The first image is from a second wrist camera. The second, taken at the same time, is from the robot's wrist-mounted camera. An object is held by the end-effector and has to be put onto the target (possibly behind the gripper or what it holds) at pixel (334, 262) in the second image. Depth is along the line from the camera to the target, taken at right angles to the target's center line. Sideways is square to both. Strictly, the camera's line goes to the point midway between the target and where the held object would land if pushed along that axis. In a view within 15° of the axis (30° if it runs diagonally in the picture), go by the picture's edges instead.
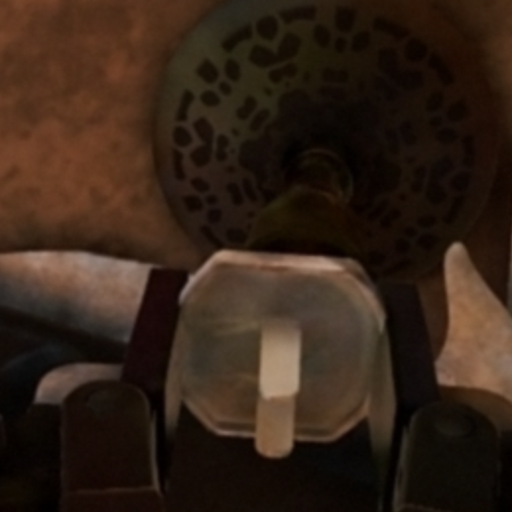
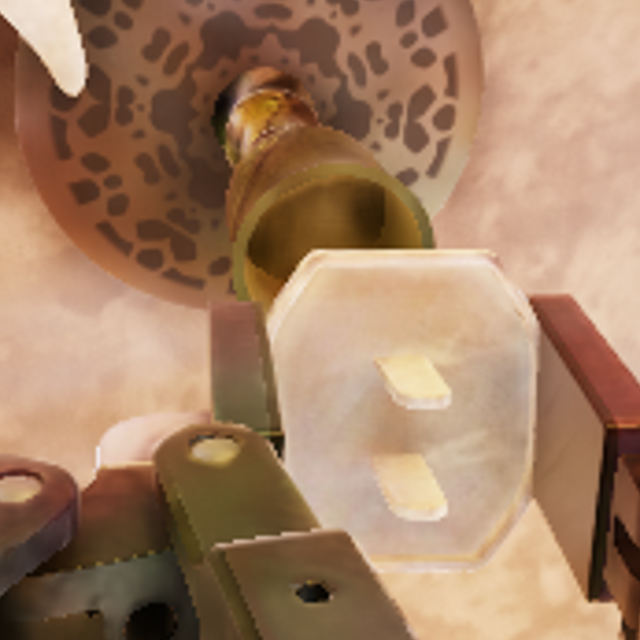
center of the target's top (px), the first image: (300, 294)
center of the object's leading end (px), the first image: (279, 345)
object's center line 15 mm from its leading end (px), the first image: (276, 409)
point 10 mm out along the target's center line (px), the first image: (296, 319)
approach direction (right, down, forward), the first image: [0.12, -0.45, 0.88]
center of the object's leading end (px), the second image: (395, 408)
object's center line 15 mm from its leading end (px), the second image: (418, 447)
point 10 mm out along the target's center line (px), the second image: (349, 291)
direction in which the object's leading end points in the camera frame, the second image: [-0.07, -0.17, 0.98]
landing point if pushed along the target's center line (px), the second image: (345, 303)
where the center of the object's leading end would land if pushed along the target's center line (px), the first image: (293, 265)

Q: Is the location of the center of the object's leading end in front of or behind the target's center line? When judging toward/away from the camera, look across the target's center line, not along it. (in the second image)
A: behind

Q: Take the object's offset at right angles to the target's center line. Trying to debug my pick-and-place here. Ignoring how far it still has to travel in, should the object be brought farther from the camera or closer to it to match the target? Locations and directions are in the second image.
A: Closer

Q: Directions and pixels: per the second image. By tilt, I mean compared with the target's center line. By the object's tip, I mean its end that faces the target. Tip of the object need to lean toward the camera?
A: Yes

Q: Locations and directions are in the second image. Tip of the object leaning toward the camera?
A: No

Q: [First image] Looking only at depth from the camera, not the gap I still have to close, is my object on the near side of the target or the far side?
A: It's on the near side.

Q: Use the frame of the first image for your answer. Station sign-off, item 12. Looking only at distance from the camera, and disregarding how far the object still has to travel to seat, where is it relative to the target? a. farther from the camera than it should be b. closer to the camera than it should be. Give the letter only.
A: b
